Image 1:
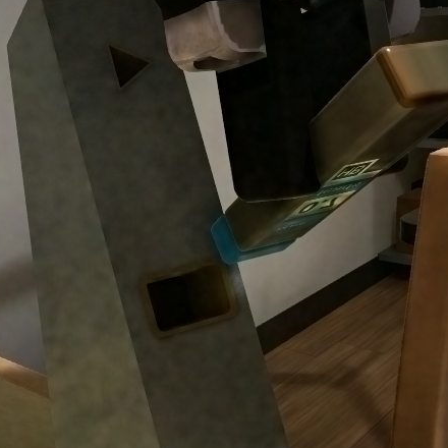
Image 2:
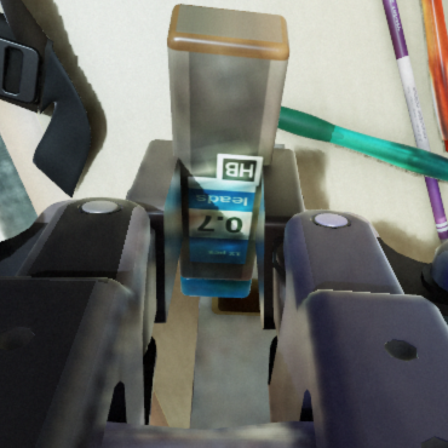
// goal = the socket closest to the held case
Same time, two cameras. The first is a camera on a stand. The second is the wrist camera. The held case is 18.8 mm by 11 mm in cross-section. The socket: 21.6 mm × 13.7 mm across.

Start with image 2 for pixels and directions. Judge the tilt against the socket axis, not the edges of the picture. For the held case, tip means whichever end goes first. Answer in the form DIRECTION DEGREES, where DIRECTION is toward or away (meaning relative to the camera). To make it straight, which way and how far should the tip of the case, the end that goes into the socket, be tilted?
toward 12

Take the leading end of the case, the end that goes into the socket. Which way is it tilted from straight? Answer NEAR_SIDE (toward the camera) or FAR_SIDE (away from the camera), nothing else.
FAR_SIDE

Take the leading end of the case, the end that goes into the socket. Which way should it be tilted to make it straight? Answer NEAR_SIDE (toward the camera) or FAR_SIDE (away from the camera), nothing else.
NEAR_SIDE

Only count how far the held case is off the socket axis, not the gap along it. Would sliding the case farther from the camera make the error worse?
No

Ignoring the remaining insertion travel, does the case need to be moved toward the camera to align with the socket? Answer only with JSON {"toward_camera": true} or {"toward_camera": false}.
{"toward_camera": false}

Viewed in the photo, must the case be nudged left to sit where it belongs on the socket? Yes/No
No
